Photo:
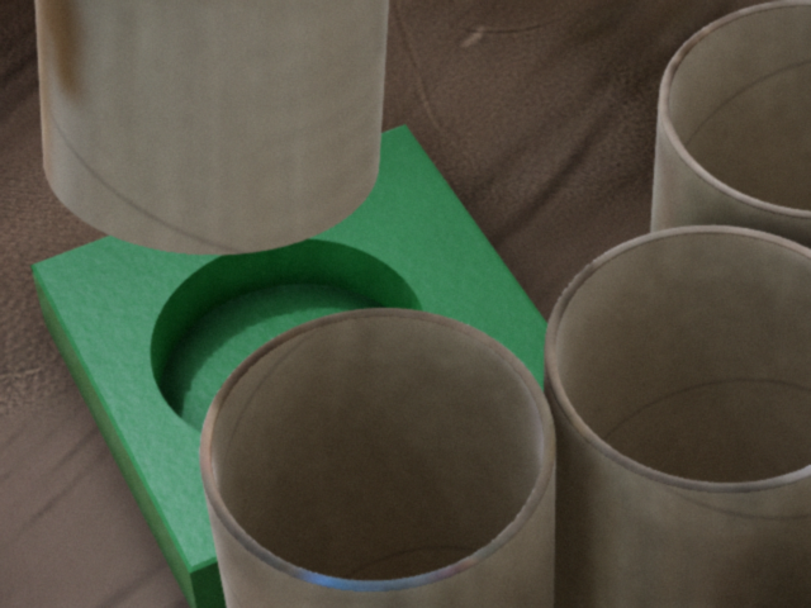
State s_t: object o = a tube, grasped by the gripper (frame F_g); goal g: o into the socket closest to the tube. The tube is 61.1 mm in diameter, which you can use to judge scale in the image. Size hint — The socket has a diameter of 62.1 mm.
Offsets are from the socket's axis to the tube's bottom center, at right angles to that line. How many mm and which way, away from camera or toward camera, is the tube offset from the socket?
31 mm toward the camera.

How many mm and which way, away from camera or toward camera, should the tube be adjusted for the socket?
31 mm away from the camera.
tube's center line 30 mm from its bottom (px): (212, 12)

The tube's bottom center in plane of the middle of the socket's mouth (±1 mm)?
no

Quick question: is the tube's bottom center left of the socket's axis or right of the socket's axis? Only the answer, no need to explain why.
left

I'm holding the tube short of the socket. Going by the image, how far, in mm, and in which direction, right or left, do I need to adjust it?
10 mm, right

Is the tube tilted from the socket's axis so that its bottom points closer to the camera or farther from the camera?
closer

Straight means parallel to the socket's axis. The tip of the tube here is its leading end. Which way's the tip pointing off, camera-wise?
Toward the camera.
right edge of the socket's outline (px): (426, 322)
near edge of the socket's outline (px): (305, 450)
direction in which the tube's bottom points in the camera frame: [-0.06, 0.79, 0.61]
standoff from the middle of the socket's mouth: 92 mm
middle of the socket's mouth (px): (289, 341)
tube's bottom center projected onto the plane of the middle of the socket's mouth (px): (258, 455)

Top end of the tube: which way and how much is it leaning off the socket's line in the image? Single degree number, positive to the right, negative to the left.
7°

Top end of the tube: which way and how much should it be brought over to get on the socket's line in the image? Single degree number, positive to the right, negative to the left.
-7°
